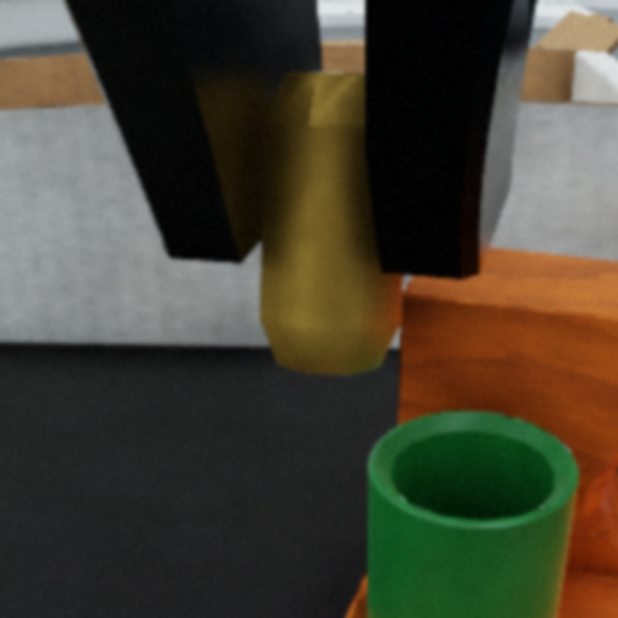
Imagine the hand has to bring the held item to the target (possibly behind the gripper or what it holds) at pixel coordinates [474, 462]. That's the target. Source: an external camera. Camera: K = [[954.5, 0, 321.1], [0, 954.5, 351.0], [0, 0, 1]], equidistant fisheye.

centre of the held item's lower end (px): (327, 362)
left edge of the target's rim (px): (383, 460)
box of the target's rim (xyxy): [384, 416, 563, 515]
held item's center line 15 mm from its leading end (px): (334, 176)
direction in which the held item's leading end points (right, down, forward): [-0.03, 0.97, 0.24]
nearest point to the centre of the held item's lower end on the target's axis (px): (480, 367)
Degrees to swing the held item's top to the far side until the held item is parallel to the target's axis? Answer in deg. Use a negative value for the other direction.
-13
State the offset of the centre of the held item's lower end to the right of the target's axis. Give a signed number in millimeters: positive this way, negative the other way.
-12.3
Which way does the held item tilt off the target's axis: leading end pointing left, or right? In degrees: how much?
left, 2 degrees
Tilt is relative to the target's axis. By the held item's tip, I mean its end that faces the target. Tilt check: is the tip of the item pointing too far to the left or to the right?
left
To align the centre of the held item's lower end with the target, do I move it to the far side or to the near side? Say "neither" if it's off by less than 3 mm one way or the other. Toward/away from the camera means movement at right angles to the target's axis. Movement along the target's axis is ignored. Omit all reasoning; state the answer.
neither
